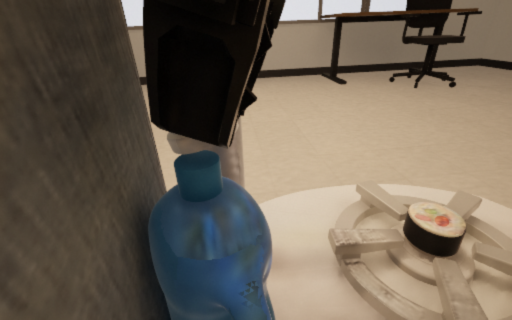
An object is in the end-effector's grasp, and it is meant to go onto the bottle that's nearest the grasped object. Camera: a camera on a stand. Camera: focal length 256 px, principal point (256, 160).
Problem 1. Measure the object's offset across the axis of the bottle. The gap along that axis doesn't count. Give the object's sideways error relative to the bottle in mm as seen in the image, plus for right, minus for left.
+4.3 mm

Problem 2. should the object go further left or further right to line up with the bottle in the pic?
further left

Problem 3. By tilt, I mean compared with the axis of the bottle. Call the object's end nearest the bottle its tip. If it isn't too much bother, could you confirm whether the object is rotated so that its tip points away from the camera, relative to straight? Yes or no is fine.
No

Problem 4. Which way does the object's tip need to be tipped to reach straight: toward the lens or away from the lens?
Away from the lens, by 5°.

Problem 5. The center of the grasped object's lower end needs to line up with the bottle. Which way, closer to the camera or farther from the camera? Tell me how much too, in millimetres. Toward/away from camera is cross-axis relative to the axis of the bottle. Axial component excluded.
closer, 9.0 mm

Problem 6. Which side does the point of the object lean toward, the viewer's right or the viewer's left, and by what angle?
The viewer's right, 15°

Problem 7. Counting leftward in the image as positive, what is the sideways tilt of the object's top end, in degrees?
15°
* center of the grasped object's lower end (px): (206, 137)
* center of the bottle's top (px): (196, 159)
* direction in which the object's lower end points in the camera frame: [0.30, 0.86, 0.42]
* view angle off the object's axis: 73 degrees
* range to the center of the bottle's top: 9.0 cm
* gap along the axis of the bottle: 3.7 mm
